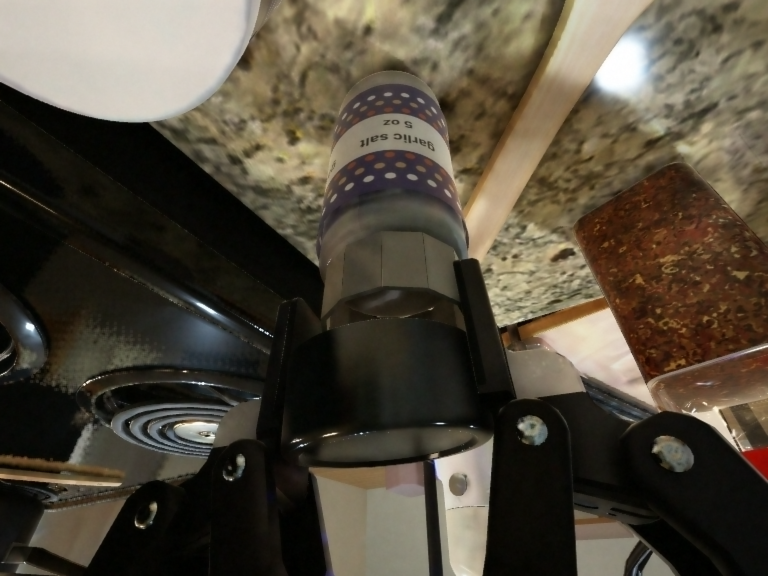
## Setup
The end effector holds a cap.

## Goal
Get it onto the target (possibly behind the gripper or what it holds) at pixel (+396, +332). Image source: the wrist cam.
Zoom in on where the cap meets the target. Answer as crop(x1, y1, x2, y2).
crop(200, 190, 550, 540)
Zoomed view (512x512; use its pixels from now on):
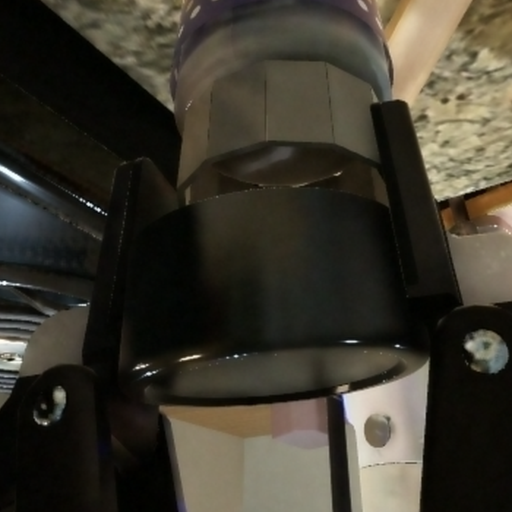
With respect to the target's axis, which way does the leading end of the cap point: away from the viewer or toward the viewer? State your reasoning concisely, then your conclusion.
Leading end at (269, 247)
20 mm back along its center line: (277, 376)
If it were straight, that would be at (270, 373)
The difference has a component of 3.8 px away from the viewer
At about 1.97 px/mm, that's 3.8 / 1.97 = 1.9 mm
Its tail end leans asin(1.9 / 20) = 5° that way, so its leading end points toward the viewer
So: toward
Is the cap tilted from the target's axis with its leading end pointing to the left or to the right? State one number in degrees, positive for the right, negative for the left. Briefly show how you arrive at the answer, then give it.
Leading end at (269, 247)
20 mm back along its center line: (277, 376)
If it were straight, that would be at (270, 373)
The difference has a component of 6.7 px to the right
At about 6.9 px/mm, that's 6.7 / 6.9 = 1.0 mm
Its tail end leans asin(1.0 / 20) = 3° that way, so its leading end points to the left
So: -3
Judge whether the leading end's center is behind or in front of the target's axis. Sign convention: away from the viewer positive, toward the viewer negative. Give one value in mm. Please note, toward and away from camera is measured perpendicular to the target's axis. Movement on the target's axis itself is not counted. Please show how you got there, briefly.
Leading end at (269, 247), target at (287, 208)
Gap along the axis ≈ 7.7 mm
Pushed straight on, it lands at (269, 207)
Its miss has a component of 1.5 px toward the viewer
Scale that way ≈ 3.0 px/mm
Offset = 1.5 / 3.0 = 0.5 mm
So: -0.5
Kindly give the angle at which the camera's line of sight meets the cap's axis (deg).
68 degrees
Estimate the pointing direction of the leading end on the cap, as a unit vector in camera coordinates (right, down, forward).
[-0.06, -0.84, 0.54]
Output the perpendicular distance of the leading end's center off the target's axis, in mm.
3.2 mm
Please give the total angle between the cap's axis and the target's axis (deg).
6 degrees
